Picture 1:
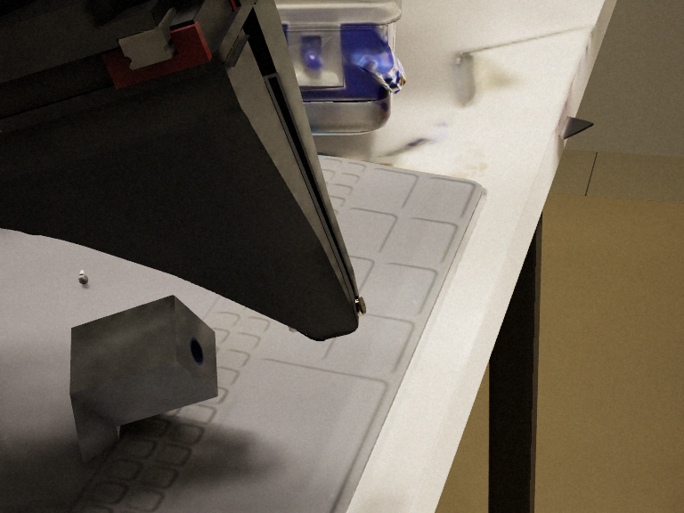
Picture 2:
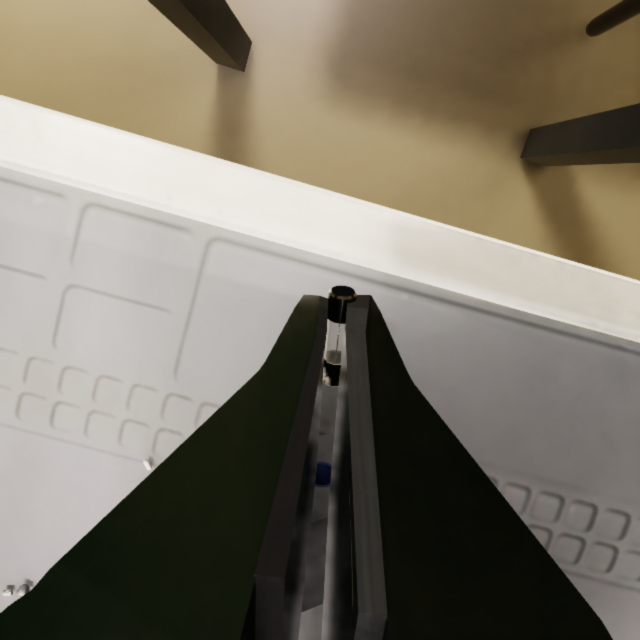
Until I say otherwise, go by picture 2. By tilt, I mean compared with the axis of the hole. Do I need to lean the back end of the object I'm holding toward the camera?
Yes.
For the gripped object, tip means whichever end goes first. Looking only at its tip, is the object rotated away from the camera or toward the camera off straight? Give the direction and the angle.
Toward the camera, 4°
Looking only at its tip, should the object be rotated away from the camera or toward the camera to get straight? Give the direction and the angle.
Away from the camera, 4°
